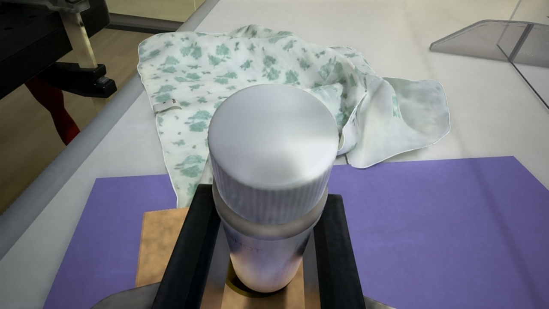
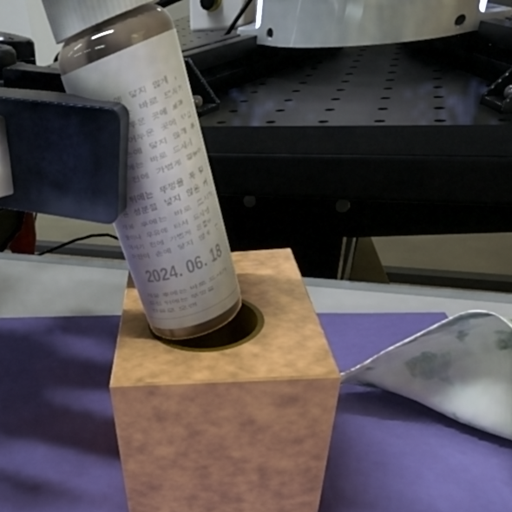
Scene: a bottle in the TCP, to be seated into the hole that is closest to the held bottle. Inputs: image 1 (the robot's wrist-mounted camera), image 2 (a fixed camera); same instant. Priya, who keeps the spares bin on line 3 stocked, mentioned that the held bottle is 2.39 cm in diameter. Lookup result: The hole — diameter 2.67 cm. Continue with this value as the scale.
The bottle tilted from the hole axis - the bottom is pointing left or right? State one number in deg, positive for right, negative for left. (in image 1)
1
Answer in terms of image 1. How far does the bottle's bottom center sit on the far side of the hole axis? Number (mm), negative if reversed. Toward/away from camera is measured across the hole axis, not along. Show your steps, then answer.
Image 1: bottom at (265, 258), hole at (258, 257)
Image 2: bottom at (196, 317), hole at (205, 320)
Let g be the gap along the axis, d the offset away from image 1's camera, and s the offset to the right in image 1
s ≈ 2.9 mm
In image 1 it looks -0.2 mm out along the axis: 0.48 g + 0.87 d - 0.02 s = -0.2
In image 2 it looks 0.9 mm out along the axis: 0.87 g - 0.1 d - 0.48 s = 0.9
Solving: g = 2.5 mm, d = -1.5 mm
=> -1.5
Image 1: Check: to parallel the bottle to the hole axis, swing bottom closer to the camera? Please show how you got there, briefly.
If it were straight, the bottle would be seen about 29° from end-on
It's seen about 14° from end-on
Its rear end leans 29 - 14 = 15° closer to the camera, so its bottom points farther from the camera
=> yes
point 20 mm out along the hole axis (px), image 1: (259, 226)
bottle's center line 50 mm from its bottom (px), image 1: (269, 201)
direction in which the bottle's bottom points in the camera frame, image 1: [-0.04, 0.54, 0.84]
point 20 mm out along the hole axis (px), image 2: (204, 246)
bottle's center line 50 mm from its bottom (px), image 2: (132, 103)
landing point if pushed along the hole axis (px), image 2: (197, 326)
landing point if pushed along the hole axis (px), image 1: (265, 262)
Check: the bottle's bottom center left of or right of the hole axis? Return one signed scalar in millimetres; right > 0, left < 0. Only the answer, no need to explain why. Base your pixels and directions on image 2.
-2.2
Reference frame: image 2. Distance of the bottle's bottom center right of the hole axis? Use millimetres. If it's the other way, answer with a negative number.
-2.2
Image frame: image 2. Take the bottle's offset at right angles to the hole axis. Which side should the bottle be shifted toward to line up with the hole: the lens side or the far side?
the far side
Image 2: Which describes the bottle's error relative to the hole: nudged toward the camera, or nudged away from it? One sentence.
It's nudged toward the camera.
